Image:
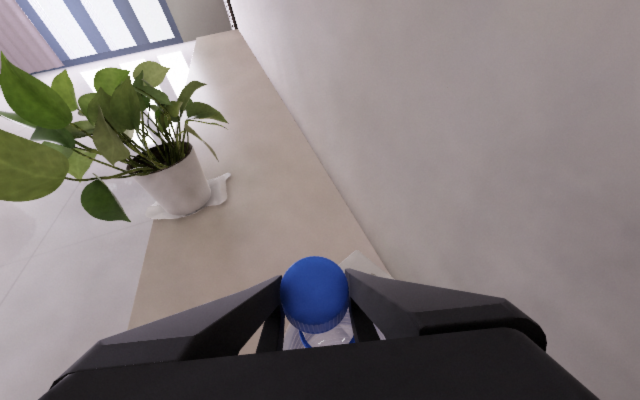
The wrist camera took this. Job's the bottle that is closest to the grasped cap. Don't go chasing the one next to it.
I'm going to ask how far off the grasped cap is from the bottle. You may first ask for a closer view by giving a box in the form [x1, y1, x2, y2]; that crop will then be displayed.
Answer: [250, 240, 370, 360]
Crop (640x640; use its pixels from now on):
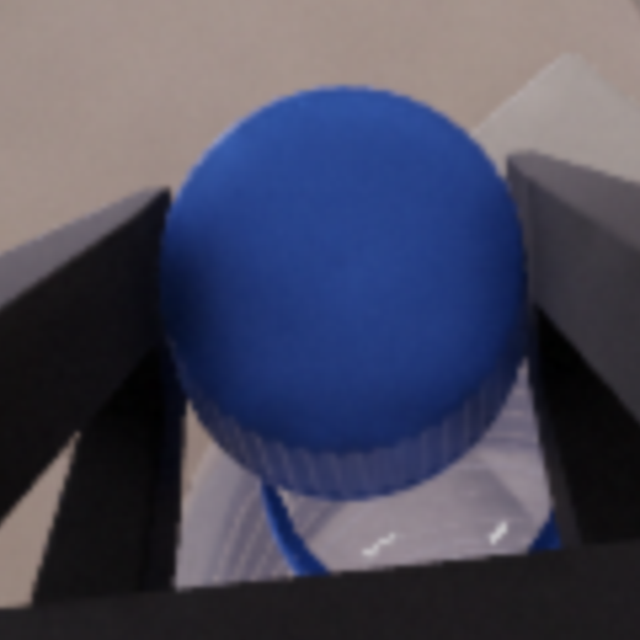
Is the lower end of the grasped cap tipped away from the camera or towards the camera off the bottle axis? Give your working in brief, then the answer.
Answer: If it were straight, the grasped cap would be seen about 27° from end-on
It's seen about 19° from end-on
Its upper end leans 27 - 19 = 8° towards the camera, so its lower end points away from the camera
Answer: Away
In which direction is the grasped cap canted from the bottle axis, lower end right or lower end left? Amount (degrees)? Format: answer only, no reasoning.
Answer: 3 degrees left
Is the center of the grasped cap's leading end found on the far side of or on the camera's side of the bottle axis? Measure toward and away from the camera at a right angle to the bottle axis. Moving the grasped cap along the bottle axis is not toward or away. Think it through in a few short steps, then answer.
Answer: Lower end at (349, 306), bottle at (405, 391)
Gap along the axis ≈ 7.0 mm
Pushed straight on, it lands at (360, 343)
Its miss has a component of 59.8 px away from the camera
Scale that way ≈ 11.47 px/mm
Offset = 59.8 / 11.47 = 5.2 mm
Answer: Far side
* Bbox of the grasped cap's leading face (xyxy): [174, 141, 527, 502]
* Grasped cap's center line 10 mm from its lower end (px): (342, 262)
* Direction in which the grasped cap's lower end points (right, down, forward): [0.04, 0.64, 0.77]
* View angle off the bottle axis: 23 degrees
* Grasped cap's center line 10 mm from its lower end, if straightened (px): (331, 248)
